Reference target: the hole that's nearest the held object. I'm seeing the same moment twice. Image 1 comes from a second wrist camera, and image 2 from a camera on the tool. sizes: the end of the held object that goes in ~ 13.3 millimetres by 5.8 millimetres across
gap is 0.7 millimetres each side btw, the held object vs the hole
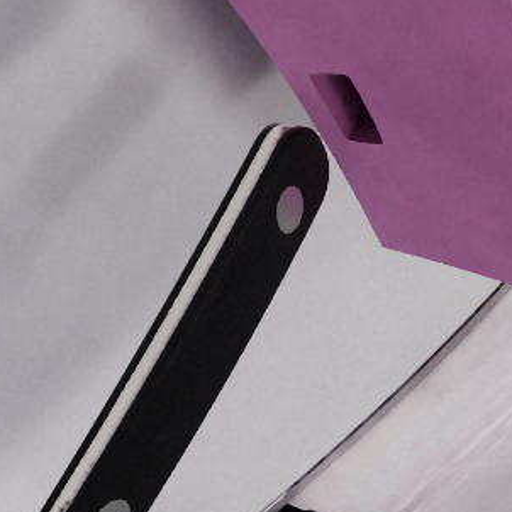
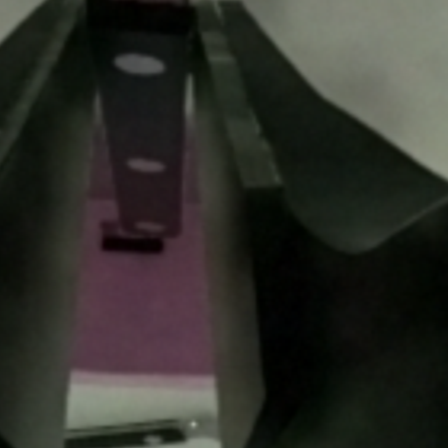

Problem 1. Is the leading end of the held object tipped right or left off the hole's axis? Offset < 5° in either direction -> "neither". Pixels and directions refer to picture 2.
neither
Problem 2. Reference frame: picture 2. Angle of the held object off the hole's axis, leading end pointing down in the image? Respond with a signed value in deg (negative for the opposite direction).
0
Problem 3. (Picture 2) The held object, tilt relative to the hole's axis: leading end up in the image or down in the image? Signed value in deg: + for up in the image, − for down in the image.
0
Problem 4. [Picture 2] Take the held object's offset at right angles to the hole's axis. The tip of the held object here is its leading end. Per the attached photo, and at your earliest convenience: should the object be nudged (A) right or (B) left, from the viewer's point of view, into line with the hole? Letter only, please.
B
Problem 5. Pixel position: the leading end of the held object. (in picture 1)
(308, 136)
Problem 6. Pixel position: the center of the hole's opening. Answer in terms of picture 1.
(347, 109)
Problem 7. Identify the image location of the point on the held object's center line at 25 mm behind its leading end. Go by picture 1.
(230, 283)
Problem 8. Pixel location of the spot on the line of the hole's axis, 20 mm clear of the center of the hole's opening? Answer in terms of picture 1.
(296, 212)
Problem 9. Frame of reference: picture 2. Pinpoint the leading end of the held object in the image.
(152, 226)
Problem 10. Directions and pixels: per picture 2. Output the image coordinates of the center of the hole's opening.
(130, 236)
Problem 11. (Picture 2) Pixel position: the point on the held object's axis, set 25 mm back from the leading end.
(150, 198)
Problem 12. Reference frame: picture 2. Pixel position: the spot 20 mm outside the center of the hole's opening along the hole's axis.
(128, 216)
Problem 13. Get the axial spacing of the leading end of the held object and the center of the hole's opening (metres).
0.0101
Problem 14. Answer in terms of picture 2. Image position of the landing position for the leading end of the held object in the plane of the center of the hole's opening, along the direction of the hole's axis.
(152, 236)
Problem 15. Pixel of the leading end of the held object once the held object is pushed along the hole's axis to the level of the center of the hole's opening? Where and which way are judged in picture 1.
(333, 86)
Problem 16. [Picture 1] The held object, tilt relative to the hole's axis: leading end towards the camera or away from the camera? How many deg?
0°
